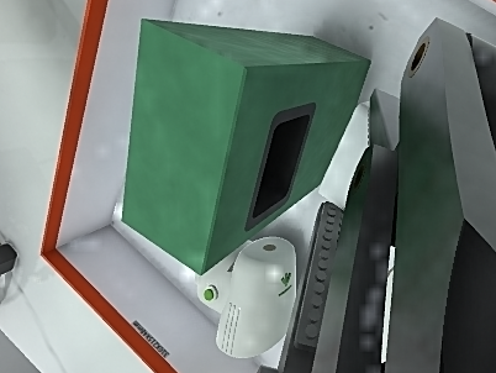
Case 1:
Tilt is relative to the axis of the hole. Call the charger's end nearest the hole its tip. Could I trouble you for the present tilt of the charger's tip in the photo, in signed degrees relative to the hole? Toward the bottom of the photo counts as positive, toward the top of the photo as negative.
-6°

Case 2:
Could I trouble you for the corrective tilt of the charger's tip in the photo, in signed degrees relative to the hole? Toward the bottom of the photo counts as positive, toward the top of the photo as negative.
+6°

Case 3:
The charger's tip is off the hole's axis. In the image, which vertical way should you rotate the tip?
Down

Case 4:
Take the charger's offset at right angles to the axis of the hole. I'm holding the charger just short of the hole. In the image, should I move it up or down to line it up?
down

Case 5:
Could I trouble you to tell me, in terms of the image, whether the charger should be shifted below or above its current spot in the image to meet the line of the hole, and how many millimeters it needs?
Below, 19.4 mm

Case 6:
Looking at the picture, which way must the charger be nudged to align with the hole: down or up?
Down
